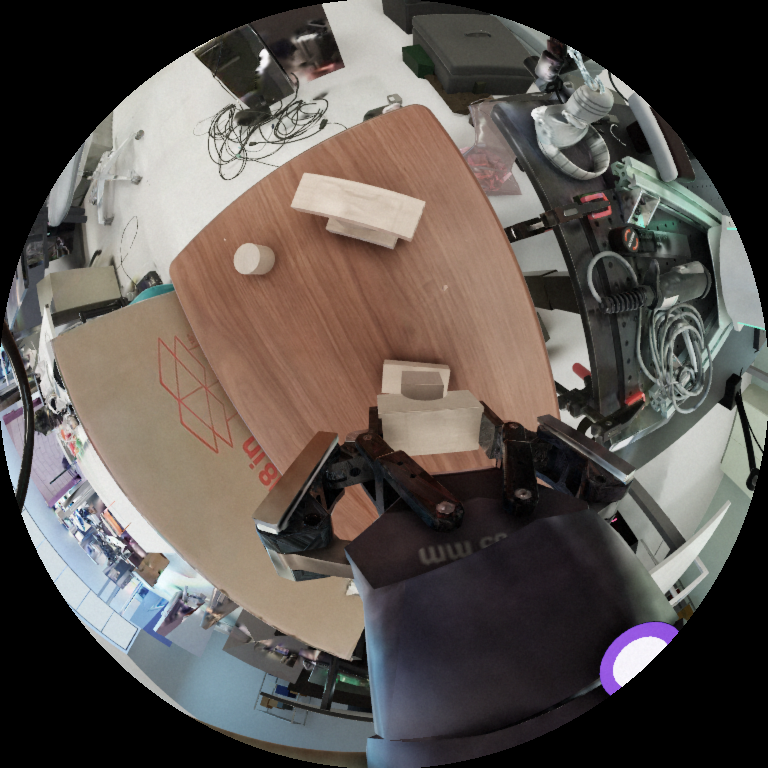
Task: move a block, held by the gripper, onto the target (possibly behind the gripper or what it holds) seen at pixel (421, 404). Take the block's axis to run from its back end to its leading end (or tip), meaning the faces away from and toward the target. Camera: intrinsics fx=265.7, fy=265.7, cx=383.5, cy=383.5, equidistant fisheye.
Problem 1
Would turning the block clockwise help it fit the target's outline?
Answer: Yes.

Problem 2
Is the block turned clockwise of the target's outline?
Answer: No.

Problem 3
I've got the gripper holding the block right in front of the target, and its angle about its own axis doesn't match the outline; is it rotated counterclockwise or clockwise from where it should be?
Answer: It's rotated 2° counterclockwise from where it should be.

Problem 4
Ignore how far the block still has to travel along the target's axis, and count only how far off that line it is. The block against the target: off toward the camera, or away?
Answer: away

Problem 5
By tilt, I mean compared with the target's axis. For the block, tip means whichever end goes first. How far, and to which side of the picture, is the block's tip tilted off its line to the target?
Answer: 7° to the left

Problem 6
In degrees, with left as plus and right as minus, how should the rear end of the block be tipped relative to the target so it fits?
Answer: +7°
